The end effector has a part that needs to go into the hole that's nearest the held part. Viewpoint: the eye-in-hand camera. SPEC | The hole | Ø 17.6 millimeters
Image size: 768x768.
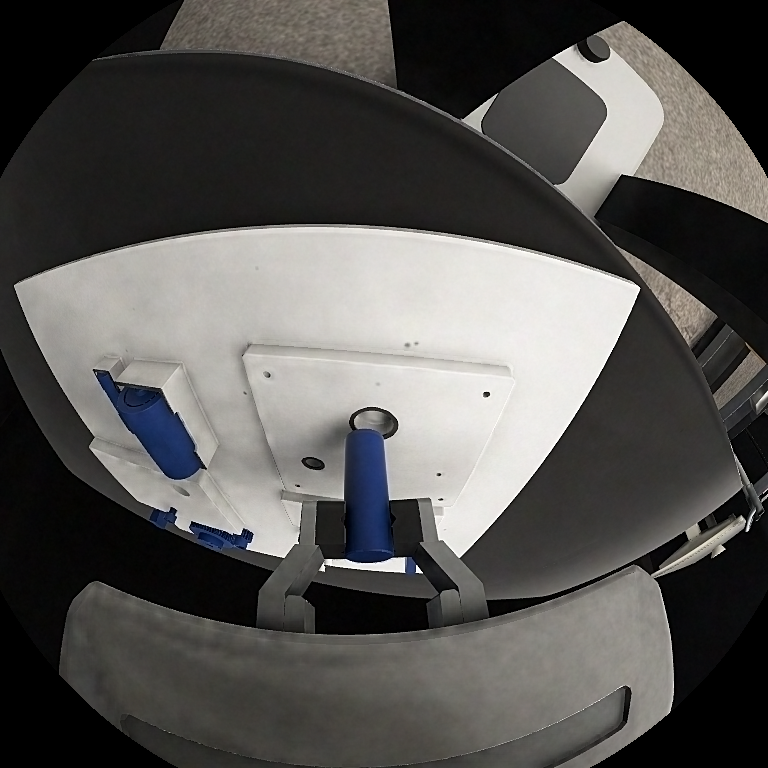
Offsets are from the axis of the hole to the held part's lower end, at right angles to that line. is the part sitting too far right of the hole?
no

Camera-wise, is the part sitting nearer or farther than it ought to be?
nearer

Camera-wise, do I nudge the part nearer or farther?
farther

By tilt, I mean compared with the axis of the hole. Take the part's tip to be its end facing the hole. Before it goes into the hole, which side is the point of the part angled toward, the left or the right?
It's angled toward the left.
